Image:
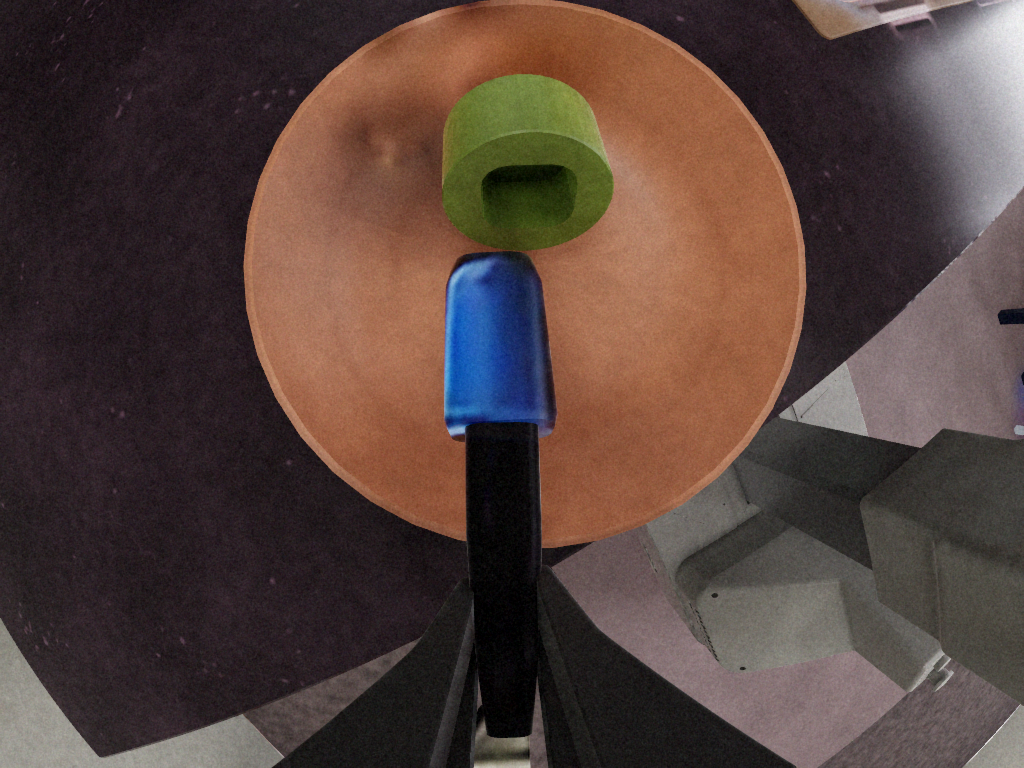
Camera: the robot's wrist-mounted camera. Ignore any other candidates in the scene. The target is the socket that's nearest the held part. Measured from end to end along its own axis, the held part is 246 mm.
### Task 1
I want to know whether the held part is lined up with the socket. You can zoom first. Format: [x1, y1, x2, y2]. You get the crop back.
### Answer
[140, 60, 760, 680]
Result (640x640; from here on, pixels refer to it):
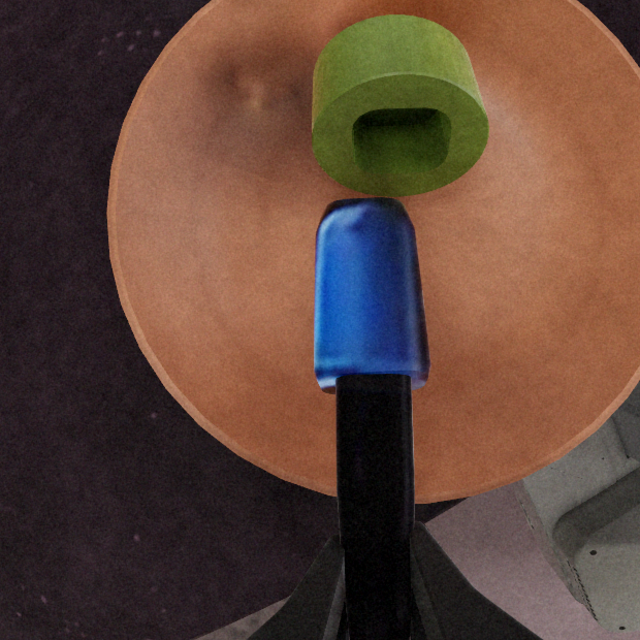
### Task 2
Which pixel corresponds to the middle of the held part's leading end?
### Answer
(364, 213)
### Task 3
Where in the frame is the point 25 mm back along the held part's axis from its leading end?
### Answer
(369, 306)
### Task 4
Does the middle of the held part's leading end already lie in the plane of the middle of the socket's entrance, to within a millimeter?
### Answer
No
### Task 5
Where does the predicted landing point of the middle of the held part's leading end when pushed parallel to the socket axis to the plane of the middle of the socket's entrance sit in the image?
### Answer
(359, 137)
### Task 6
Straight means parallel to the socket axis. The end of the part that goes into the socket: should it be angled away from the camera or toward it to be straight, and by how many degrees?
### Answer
Away from the camera, 6°
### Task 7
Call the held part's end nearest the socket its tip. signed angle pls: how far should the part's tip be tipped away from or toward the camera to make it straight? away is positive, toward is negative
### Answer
+6°
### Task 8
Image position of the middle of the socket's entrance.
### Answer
(401, 142)
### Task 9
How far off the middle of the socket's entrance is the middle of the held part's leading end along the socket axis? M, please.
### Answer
0.0274 m
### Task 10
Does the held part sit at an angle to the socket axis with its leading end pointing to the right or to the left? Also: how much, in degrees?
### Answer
1° right
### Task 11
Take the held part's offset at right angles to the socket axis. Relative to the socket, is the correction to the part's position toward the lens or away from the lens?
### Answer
Away from the lens
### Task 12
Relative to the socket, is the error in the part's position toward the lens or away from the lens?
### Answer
Toward the lens
